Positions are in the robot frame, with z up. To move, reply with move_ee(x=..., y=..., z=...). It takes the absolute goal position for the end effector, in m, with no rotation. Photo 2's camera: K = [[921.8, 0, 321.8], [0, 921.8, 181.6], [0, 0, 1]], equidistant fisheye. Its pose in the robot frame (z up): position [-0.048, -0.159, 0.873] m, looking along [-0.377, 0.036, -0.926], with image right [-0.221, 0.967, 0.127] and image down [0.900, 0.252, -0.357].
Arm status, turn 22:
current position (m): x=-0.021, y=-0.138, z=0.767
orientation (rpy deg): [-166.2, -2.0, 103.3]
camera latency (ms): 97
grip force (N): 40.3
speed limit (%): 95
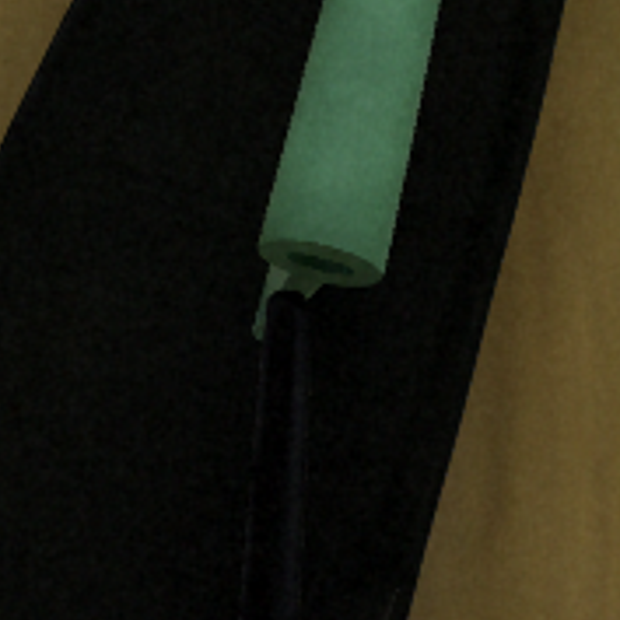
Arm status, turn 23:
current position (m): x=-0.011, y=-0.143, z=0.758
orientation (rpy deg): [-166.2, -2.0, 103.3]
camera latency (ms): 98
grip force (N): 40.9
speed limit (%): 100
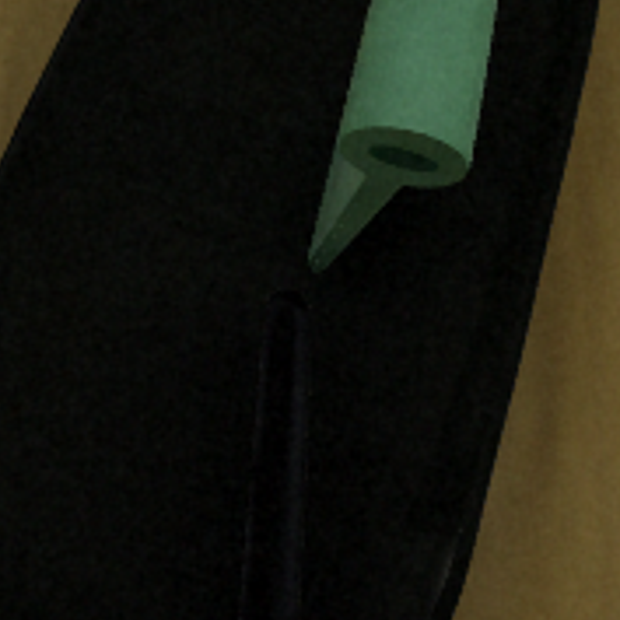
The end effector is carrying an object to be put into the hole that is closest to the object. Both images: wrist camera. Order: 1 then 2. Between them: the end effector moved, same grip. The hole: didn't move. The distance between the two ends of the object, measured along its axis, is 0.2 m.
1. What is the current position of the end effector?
x=-0.011, y=-0.143, z=0.758

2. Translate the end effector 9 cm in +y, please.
move_ee(x=-0.011, y=-0.053, z=0.758)

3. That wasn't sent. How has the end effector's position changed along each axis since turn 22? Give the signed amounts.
x=0.010, y=-0.005, z=-0.009
